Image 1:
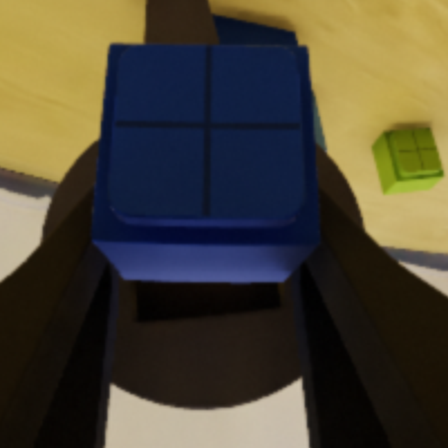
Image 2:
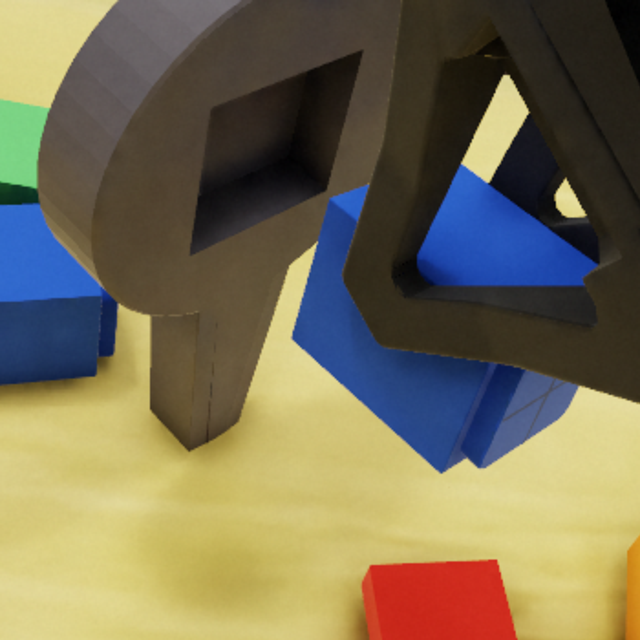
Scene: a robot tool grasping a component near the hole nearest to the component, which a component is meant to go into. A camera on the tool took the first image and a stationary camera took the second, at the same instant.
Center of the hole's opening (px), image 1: [202, 243]
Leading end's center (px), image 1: [205, 205]
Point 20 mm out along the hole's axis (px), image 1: [200, 218]
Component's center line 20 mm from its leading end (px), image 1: [206, 176]
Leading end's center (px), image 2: [371, 246]
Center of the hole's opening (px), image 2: [275, 154]
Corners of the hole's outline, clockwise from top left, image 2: [211, 107], [363, 49], [326, 190], [188, 256]
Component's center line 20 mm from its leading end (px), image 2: [449, 310]
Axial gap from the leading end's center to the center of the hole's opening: 28 mm
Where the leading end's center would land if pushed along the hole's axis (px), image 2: [270, 155]
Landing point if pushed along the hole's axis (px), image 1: [207, 244]
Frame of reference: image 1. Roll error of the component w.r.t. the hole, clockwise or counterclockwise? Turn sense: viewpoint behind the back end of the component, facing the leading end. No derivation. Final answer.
Clockwise
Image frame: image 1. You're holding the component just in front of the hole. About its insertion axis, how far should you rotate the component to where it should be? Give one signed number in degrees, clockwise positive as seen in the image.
-7°
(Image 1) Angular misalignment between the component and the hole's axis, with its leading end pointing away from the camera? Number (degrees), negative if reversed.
5
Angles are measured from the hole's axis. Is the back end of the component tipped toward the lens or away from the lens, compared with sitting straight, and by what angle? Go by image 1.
Toward the lens, 5°
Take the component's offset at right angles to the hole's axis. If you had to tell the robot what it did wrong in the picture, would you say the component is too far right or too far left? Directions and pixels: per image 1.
I'd say it's too far right.
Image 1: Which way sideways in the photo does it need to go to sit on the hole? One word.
left
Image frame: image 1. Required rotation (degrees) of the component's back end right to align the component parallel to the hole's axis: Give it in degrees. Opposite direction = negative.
-1
